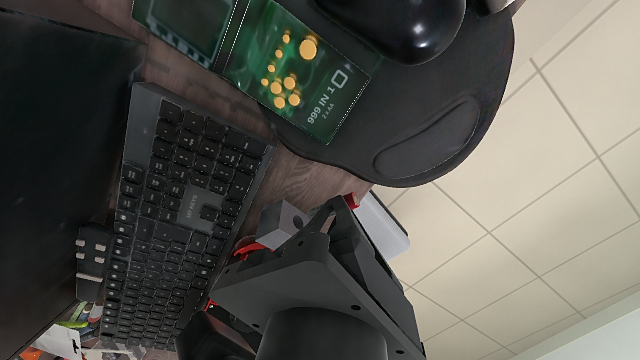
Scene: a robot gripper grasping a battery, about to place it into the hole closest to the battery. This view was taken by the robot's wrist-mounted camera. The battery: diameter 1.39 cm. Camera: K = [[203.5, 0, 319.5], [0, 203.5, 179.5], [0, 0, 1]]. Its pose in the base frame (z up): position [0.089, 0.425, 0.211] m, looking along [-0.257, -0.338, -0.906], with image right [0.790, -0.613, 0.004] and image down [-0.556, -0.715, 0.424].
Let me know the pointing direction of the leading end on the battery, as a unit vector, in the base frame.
[-0.96, 0.07, -0.26]

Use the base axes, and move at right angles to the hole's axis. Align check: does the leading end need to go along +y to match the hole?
No

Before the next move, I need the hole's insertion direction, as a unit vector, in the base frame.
[-0.98, 0.00, -0.21]

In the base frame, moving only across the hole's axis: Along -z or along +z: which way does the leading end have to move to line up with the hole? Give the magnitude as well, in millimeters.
-z, 7 mm

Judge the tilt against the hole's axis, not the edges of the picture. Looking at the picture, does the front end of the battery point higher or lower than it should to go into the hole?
higher

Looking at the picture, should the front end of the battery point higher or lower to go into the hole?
lower

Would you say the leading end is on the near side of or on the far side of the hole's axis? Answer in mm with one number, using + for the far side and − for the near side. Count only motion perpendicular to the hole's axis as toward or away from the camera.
-8

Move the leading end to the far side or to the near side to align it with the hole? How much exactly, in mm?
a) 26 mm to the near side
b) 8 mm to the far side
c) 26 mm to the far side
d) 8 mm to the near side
b

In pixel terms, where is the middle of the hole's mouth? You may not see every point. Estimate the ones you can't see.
(298,222)

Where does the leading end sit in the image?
(311,216)

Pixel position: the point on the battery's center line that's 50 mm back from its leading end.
(357,198)

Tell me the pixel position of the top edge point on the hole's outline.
(295,215)

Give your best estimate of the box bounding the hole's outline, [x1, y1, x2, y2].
[292, 215, 303, 229]

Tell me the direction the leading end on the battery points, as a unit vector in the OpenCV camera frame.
[-0.81, 0.38, 0.46]

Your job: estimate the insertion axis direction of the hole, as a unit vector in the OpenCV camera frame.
[-0.77, 0.46, 0.44]

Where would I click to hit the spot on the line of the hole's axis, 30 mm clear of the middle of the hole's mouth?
(320,211)

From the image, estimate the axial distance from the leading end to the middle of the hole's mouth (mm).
23 mm

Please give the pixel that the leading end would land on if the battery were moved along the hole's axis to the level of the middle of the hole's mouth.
(294,224)
